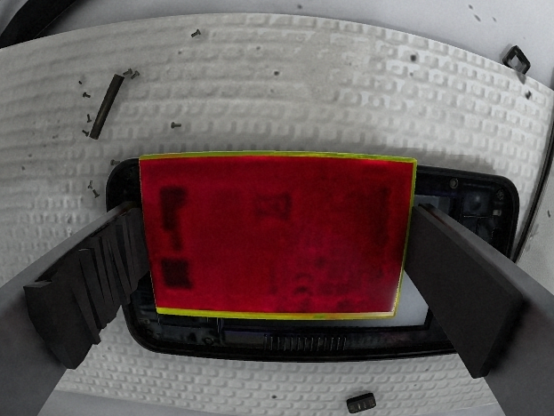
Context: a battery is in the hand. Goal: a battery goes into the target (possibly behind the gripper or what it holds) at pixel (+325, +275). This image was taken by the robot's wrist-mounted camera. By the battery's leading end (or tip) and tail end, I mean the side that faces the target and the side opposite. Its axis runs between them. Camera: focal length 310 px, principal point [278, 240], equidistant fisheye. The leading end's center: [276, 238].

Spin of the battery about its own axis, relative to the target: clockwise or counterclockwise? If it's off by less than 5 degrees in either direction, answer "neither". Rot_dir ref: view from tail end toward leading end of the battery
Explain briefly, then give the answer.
Across its leading end, its midline runs from [150, 236] to [403, 240]
Matched to the target, that would run from [150, 235] to [403, 242]
So it's rolled about 1° counterclockwise
Final answer: neither

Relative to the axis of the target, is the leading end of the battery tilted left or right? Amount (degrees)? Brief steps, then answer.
Leading end at [276, 238]
10 mm back along its center line: [275, 250]
If it were straight, that would be at [275, 250]
The difference has a component of 0.0 px right
At about 3.91 px/mm, that's 0.0 / 3.91 = 0.0 mm
Its tail end leans asin(0.0 / 10) = 0° that way
Final answer: 0 degrees

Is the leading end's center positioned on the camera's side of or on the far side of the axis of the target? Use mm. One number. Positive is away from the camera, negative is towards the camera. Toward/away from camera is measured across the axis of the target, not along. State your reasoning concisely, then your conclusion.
Leading end at [276, 238], target at [325, 275]
Gap along the axis ≈ 1.5 mm
Pushed straight in, it lands at [276, 237]
Its miss has a component of 46.2 px towards the camera
Scale that way ≈ 3.13 px/mm
Offset = 46.2 / 3.13 = 14.8 mm
Final answer: -14.8

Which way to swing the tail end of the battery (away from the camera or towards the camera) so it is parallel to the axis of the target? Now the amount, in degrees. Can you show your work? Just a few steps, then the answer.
Leading end at [276, 238]
10 mm back along its center line: [275, 250]
If it were straight, that would be at [275, 250]
The difference has a component of 0.2 px towards the camera
At about 3.69 px/mm, that's 0.2 / 3.69 = 0.1 mm
Its tail end leans asin(0.1 / 10) = 1° that way, so its leading end points away from the camera
Final answer: 1 degree away

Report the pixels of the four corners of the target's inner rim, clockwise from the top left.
[103, 164], [523, 183], [479, 349], [132, 348]

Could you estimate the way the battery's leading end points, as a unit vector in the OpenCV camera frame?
[0.01, -0.31, 0.95]
